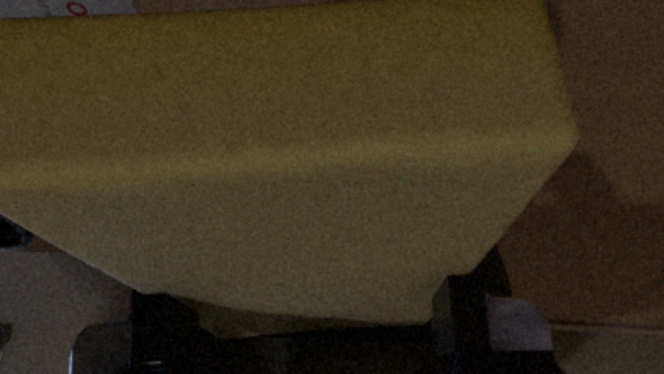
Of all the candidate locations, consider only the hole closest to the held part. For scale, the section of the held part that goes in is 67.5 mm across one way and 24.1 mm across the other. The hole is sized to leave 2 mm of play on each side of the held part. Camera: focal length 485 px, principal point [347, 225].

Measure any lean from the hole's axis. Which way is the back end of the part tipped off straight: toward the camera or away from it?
The back end is tipped toward the camera.

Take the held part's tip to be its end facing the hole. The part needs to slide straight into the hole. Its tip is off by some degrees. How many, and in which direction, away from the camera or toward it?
5 degrees, away from the camera.

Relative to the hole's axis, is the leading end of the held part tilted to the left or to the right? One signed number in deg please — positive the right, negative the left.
1
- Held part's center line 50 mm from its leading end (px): [305, 248]
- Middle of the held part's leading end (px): [320, 296]
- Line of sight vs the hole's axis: 18°
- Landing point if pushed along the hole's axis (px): [320, 298]
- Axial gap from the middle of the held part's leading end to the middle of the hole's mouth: 2 mm

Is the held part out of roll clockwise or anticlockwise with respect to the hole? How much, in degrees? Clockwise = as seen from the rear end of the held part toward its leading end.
Anticlockwise, 6°

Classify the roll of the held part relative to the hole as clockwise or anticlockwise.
Anticlockwise

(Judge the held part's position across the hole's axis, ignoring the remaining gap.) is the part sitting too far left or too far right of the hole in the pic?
too far left
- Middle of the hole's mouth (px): [329, 296]
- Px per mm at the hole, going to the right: 3.0
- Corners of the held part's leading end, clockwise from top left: [220, 270], [417, 257], [425, 325], [218, 339]
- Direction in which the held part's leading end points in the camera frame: [0.01, 0.36, 0.93]
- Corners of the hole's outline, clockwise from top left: [228, 254], [435, 260], [439, 342], [216, 335]
